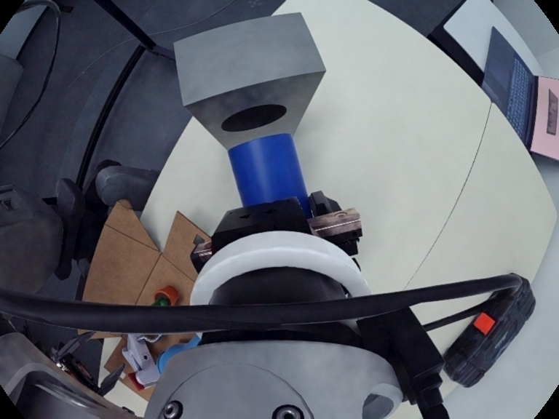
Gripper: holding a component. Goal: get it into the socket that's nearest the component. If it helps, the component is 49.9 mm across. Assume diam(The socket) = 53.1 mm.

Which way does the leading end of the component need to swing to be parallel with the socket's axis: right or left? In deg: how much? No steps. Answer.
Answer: 1 degree left
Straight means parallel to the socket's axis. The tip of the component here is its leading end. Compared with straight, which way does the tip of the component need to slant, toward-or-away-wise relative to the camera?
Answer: Away from the camera
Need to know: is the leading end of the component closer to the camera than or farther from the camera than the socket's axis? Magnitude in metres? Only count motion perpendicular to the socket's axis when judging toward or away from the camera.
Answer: Hard to tell from this view: somewhere between 0.010 m closer and 0.002 m farther. A closer look or another angle would help.
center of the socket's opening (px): (254, 119)
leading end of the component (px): (259, 142)
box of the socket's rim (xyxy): [221, 104, 286, 131]
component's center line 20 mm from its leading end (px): (266, 168)
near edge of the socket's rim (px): (251, 107)
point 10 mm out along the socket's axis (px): (257, 130)
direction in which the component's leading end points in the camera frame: [-0.25, -0.95, -0.18]
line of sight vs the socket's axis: 72 degrees
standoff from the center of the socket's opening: 0.021 m
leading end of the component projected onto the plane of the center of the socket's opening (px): (252, 117)
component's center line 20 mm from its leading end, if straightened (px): (266, 168)
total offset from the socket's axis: 0.005 m
